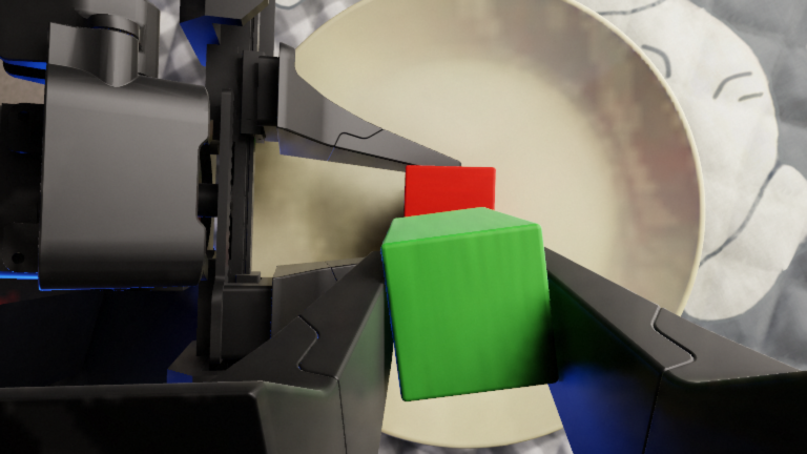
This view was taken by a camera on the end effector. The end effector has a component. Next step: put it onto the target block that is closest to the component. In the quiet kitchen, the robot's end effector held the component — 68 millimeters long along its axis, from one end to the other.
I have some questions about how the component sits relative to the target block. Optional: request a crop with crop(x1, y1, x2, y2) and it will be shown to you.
crop(320, 100, 600, 380)
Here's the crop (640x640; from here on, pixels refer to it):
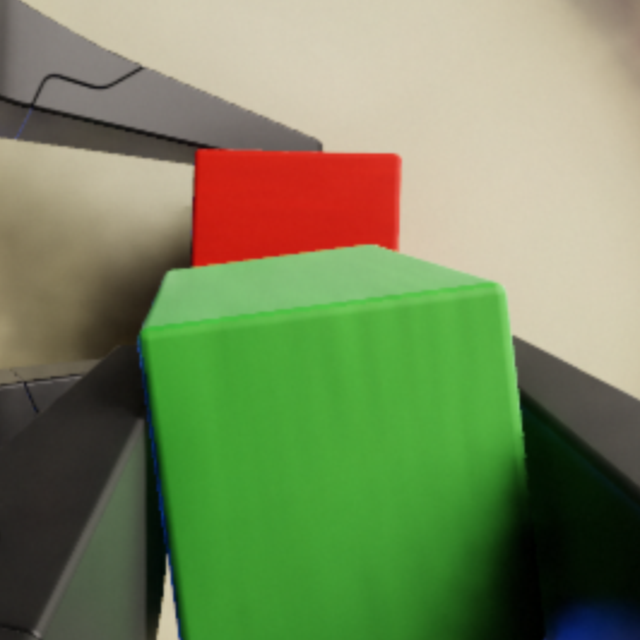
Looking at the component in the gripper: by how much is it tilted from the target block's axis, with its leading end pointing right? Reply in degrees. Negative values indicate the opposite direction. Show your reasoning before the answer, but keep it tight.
Leading end at (283, 363)
50 mm back along its center line: (321, 442)
If it were straight, that would be at (261, 395)
The difference has a component of 59.4 px right
At about 11.21 px/mm, that's 59.4 / 11.21 = 5.3 mm
Its top leans asin(5.3 / 50) = 6° that way, so its leading end points left
Final answer: -6
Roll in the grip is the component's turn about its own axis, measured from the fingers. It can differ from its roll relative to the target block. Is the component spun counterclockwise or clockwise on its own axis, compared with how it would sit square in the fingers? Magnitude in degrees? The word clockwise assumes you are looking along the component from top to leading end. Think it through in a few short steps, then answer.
Across its leading end, its midline runs from (178, 377) to (389, 349)
Square in the fingers, that would run from (177, 366) to (389, 360)
So it's rolled about 6° counterclockwise
Final answer: 6 degrees counterclockwise
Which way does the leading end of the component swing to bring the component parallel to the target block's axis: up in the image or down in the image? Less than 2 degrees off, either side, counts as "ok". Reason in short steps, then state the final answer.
Leading end at (283, 363)
50 mm back along its center line: (321, 442)
If it were straight, that would be at (261, 395)
The difference has a component of 46.2 px down in the image
At about 11.13 px/mm, that's 46.2 / 11.13 = 4.2 mm
Its top leans asin(4.2 / 50) = 5° that way, so its leading end points up in the image
Final answer: down
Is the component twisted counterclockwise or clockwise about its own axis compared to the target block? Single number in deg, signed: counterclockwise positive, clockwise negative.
9
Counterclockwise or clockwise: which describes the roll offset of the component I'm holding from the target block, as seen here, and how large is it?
Counterclockwise, 9°.
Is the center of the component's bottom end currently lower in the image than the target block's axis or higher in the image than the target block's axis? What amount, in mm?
15.2 mm lower
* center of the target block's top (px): (293, 254)
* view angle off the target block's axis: 3 degrees
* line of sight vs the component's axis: 9 degrees
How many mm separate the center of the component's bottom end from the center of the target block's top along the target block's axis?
Hard to tell from nearly end-on: roughly 22 to 42 mm. A look from the side would settle it.
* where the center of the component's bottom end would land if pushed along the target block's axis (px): (290, 353)
